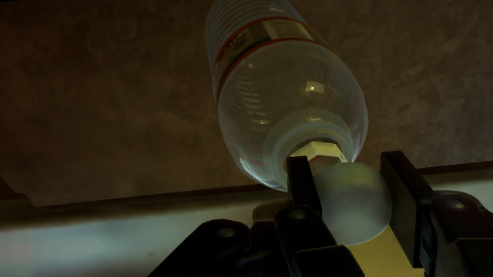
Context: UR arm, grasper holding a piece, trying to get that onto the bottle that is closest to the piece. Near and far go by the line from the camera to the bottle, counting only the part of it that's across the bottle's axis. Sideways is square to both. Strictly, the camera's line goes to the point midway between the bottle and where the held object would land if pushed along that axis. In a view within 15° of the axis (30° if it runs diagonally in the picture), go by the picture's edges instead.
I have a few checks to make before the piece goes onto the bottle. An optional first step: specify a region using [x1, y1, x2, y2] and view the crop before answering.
[260, 100, 420, 260]
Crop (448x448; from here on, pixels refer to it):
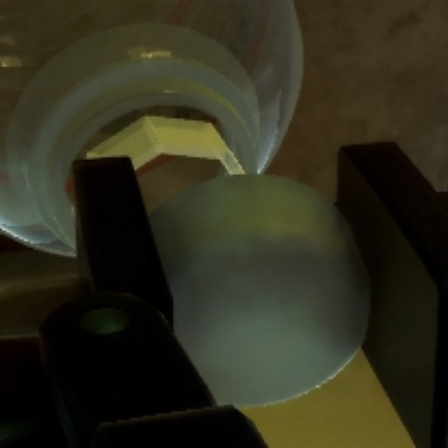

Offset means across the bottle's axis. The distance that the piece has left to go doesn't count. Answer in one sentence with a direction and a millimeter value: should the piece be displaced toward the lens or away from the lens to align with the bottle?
It should be displaced 3.1 mm toward the lens.

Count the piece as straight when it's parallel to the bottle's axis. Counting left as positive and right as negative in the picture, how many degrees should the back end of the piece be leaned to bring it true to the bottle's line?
-7°

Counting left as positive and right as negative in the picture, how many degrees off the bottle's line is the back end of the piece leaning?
7°

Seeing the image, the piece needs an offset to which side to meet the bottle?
The left

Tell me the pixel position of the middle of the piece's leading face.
(237,268)

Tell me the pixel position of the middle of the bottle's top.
(171,219)

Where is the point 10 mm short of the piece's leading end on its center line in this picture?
(253,321)

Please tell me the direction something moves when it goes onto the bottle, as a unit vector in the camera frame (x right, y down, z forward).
[-0.13, -0.47, 0.87]

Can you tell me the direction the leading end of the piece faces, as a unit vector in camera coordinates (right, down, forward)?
[-0.01, -0.52, 0.85]

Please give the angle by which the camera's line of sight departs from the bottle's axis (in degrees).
37°

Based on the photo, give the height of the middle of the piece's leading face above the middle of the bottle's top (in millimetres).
10.5 mm

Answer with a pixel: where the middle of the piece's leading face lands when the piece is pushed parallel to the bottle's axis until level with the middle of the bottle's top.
(213,221)

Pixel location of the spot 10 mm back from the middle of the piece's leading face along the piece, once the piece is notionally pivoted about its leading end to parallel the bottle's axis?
(264,317)
